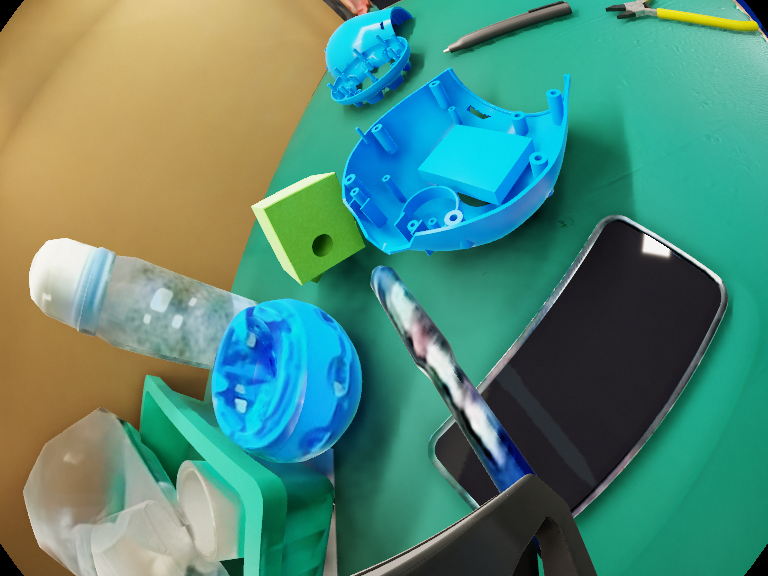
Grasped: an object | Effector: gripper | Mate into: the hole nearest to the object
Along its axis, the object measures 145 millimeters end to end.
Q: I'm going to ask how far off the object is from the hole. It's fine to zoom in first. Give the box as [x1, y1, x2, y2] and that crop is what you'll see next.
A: [220, 170, 460, 410]
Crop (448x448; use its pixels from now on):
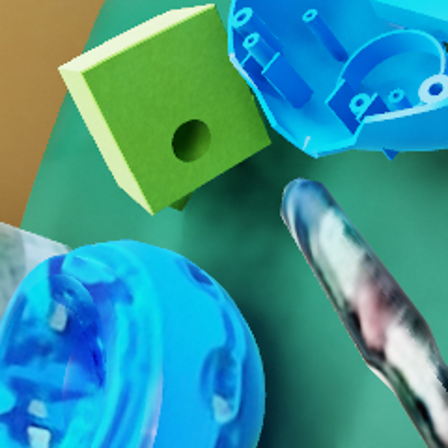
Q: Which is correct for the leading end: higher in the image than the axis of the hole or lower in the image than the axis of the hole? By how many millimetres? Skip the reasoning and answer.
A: lower, 0.9 mm
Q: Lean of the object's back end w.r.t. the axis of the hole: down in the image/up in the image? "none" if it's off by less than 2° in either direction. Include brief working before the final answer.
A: Leading end at (294, 188)
50 mm back along its center line: (397, 343)
If it were straight, that would be at (445, 254)
The difference has a component of 102.3 px down in the image
At about 5.78 px/mm, that's 102.3 / 5.78 = 17.7 mm
Its back end leans asin(17.7 / 50) = 21° that way, so its leading end points up in the image
Answer: down
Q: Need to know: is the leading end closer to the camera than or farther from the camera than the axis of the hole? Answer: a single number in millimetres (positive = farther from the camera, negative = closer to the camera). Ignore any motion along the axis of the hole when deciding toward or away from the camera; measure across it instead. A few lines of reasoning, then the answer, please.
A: Leading end at (294, 188), hole at (191, 140)
Gap along the axis ≈ 74.4 mm
Pushed straight in, it lands at (184, 140)
Its miss has a component of 6.3 px closer to the camera
Scale that way ≈ 2.67 px/mm
Offset = 6.3 / 2.67 = 2.4 mm
Answer: -2.4
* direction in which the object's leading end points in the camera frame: [-0.38, -0.58, 0.72]
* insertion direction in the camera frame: [-0.52, -0.26, 0.81]
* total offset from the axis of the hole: 2.5 mm
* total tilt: 21°
